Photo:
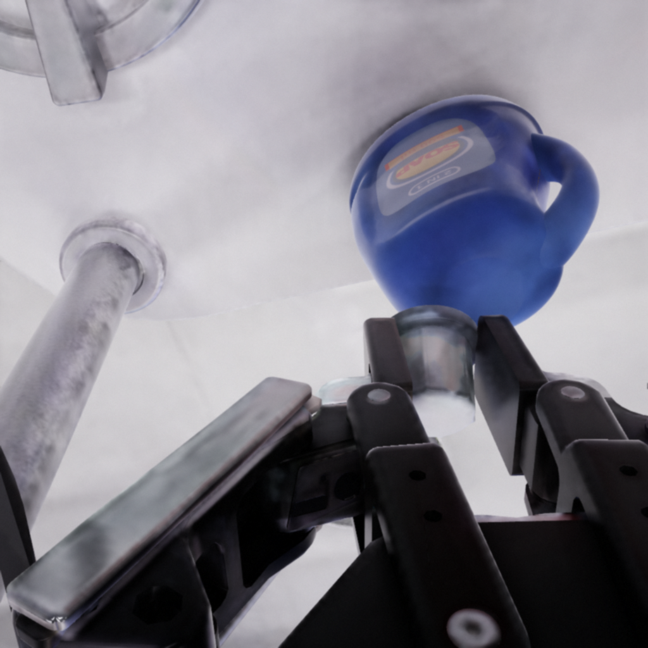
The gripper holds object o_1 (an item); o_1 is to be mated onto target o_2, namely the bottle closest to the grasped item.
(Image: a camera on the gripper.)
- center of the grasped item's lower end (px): (427, 338)
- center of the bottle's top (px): (484, 295)
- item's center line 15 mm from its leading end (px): (431, 385)
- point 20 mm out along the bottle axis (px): (499, 336)
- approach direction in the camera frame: [0.00, -0.53, 0.85]
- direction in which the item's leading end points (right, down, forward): [0.04, -0.74, 0.67]
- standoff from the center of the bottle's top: 12.9 mm
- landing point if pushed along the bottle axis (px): (422, 312)
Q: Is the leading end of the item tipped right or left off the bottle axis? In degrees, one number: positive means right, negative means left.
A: 7
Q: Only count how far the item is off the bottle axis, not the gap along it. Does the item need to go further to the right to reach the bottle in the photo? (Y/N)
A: Y
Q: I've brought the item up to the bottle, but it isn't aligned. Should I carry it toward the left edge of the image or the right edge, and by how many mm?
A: The right edge, 17.1 mm
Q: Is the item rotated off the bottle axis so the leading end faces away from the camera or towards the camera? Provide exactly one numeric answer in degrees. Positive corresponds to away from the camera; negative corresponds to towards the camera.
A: -14
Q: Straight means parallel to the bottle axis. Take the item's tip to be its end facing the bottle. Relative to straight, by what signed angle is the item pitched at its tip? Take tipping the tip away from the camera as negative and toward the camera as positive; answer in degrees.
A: +14°
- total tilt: 15°
